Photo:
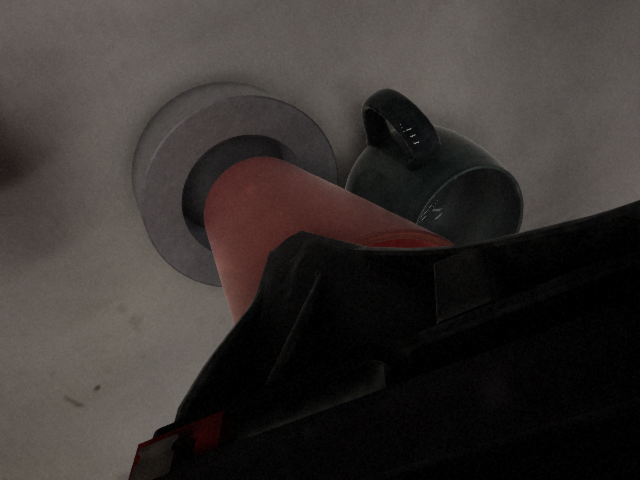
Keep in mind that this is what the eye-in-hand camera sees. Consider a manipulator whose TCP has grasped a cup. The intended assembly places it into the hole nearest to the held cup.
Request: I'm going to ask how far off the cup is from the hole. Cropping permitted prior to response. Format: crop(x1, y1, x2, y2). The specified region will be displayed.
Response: crop(120, 110, 390, 380)
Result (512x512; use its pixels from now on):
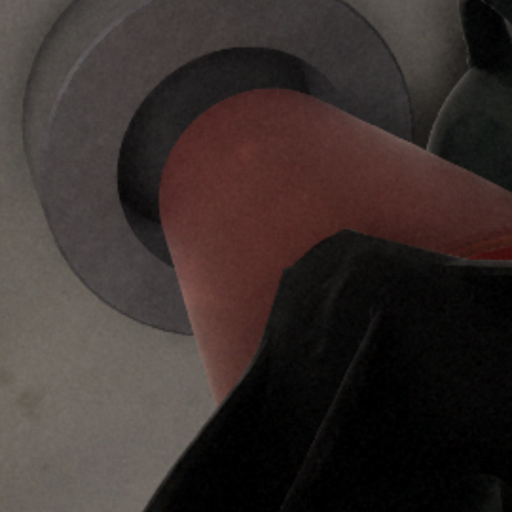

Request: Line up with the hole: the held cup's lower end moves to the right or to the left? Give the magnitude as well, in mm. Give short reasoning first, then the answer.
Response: Leading end at (261, 188), hole at (242, 169)
Gap along the axis ≈ 2.3 mm
Pushed straight in, it lands at (259, 185)
Its miss has a component of 15.3 px to the right
Scale that way ≈ 3.36 px/mm
Offset = 15.3 / 3.36 = 4.6 mm
So: 4.6 mm left

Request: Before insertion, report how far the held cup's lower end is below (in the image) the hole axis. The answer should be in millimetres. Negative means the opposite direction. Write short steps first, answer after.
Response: Leading end at (261, 188), hole at (242, 169)
Gap along the axis ≈ 2.3 mm
Pushed straight in, it lands at (259, 185)
Its miss has a component of 18.8 px toward the bottom of the picture
Scale that way ≈ 3.19 px/mm
Offset = 18.8 / 3.19 = 5.9 mm
So: 5.9

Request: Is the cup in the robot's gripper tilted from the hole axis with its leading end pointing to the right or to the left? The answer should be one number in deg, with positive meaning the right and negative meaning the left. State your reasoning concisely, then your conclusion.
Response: Leading end at (261, 188)
30 mm back along its center line: (297, 229)
If it were straight, that would be at (297, 230)
The difference has a component of 0.3 px to the left
At about 3.62 px/mm, that's 0.3 / 3.62 = 0.1 mm
Its rear end leans asin(0.1 / 30) = 0° that way
So: 0
